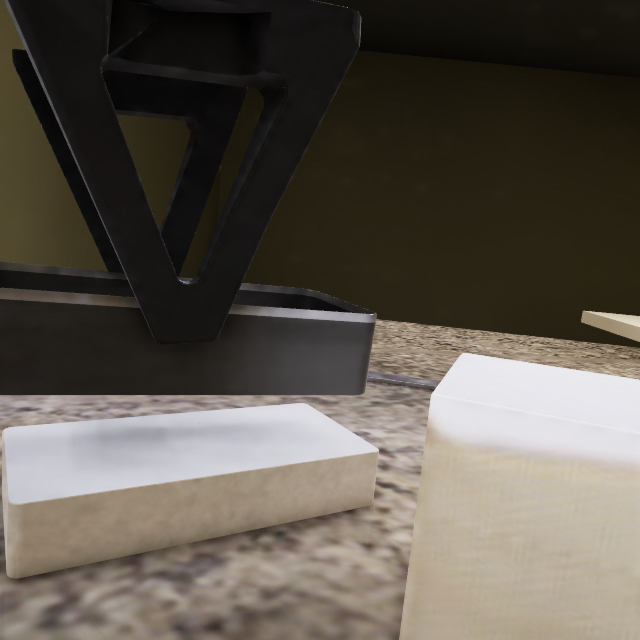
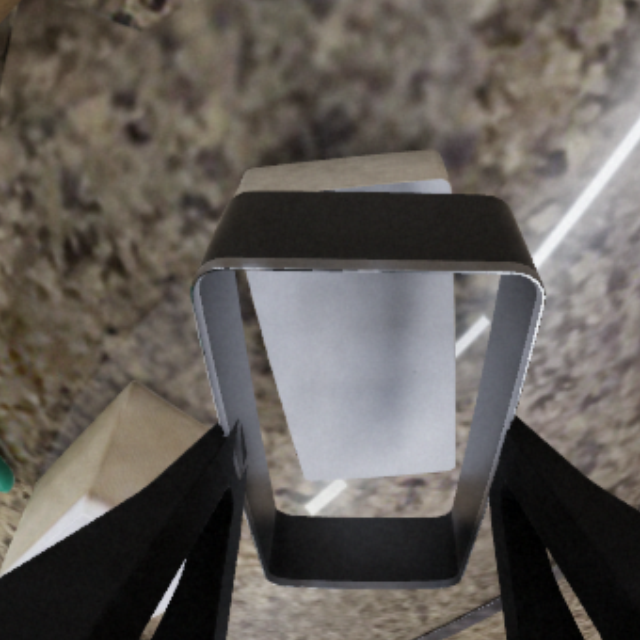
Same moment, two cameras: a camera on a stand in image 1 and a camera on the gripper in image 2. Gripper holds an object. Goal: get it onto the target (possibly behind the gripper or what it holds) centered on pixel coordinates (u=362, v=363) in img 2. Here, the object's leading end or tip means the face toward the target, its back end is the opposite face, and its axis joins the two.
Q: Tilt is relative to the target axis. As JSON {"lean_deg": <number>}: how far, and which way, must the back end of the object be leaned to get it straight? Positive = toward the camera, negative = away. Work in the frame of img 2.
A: {"lean_deg": 2}
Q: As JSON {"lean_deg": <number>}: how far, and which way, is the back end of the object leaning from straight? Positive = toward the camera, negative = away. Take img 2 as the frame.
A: {"lean_deg": -2}
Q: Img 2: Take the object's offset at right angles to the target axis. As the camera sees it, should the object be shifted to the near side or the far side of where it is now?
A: the far side
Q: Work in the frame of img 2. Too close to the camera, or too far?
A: Too close.
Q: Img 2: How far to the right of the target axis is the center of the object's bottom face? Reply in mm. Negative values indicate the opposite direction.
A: 1
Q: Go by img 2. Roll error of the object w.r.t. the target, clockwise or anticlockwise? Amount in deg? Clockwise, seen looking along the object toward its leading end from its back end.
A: clockwise, 7 degrees
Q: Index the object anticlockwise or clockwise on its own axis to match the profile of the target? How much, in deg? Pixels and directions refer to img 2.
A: anticlockwise, 7 degrees
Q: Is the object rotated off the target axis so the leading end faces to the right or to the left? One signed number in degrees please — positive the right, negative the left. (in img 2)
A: 1
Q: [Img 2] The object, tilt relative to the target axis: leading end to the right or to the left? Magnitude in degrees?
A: right, 1 degree
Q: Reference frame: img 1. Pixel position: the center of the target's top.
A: (198, 439)
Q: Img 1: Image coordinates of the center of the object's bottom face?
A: (173, 367)
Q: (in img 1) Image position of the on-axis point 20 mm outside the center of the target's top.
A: (202, 375)
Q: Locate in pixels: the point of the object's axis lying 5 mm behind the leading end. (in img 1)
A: (174, 350)
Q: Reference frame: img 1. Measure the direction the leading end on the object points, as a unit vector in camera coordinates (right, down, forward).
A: [-0.13, 0.98, 0.15]
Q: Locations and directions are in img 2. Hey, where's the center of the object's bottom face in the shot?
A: (365, 401)
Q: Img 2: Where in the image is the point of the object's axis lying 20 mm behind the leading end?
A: (364, 473)
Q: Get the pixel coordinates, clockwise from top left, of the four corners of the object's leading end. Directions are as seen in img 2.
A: (220, 190), (517, 195), (452, 517), (275, 515)
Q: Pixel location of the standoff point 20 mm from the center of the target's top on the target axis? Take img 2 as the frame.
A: (363, 419)
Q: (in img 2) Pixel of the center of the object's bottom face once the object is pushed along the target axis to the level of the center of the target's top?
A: (364, 338)
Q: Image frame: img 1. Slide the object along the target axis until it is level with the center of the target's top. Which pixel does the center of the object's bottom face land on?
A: (168, 440)
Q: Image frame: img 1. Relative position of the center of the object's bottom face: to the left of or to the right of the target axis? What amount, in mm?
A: left, 9 mm
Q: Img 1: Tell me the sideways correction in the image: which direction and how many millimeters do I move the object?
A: Right, 9 mm
